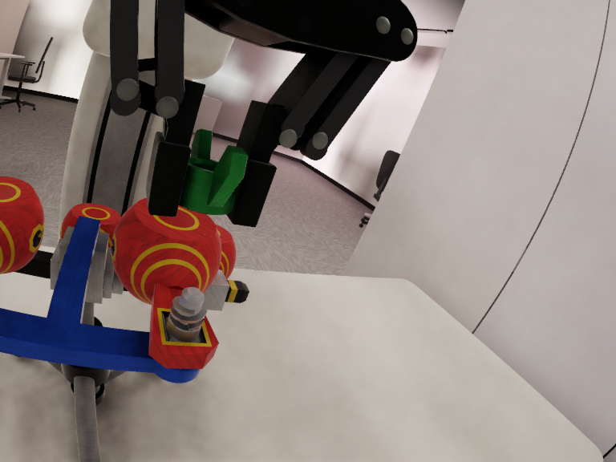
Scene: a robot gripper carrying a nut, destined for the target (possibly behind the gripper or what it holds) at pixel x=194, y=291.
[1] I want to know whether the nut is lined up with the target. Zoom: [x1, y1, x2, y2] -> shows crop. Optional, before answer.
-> [20, 100, 280, 360]
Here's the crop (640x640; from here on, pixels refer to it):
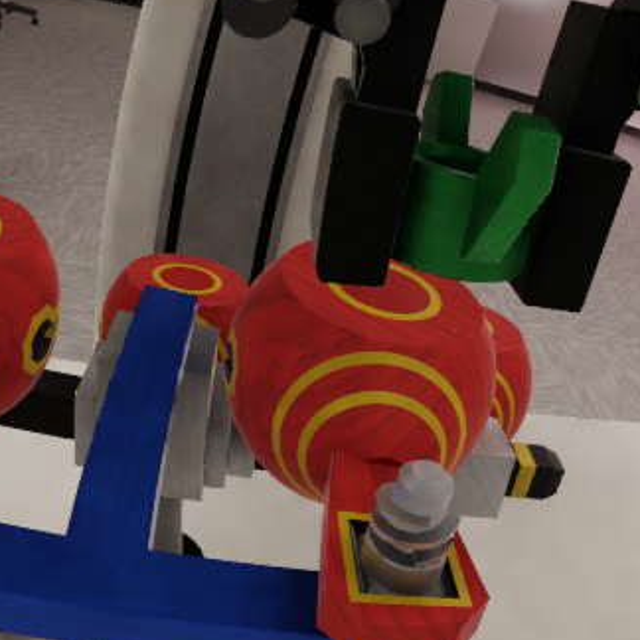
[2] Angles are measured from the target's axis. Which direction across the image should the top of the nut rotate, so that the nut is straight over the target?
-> Right
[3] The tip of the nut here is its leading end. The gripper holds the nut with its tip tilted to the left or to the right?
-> The tip is tilted to the right.
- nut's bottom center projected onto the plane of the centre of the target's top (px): (398, 431)
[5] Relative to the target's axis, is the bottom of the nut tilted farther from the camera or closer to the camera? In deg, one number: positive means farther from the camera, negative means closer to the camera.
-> -2
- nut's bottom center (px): (447, 253)
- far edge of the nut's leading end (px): (456, 232)
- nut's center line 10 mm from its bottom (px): (468, 169)
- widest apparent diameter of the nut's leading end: 157 px
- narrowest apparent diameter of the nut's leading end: 49 px
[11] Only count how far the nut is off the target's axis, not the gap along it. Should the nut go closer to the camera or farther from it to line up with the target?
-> Closer
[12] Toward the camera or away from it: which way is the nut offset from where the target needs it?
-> Away
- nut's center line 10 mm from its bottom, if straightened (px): (474, 171)
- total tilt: 4°
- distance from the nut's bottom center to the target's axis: 0.008 m
